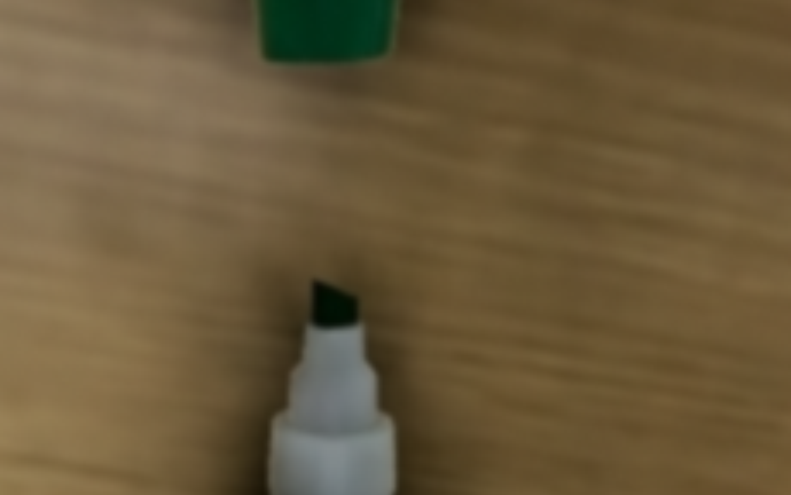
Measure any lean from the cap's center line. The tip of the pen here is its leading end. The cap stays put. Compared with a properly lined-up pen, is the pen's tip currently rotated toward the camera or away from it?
The tip is rotated 5.5° away from the camera.

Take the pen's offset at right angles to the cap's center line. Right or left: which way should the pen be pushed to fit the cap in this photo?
It should be pushed to the left.

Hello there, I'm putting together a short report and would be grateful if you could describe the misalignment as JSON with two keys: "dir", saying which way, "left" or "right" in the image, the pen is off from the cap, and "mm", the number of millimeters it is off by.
{"dir": "right", "mm": 0.7}

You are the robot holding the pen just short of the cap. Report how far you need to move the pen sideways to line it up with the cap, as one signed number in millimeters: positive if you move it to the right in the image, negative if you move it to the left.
-0.7 mm
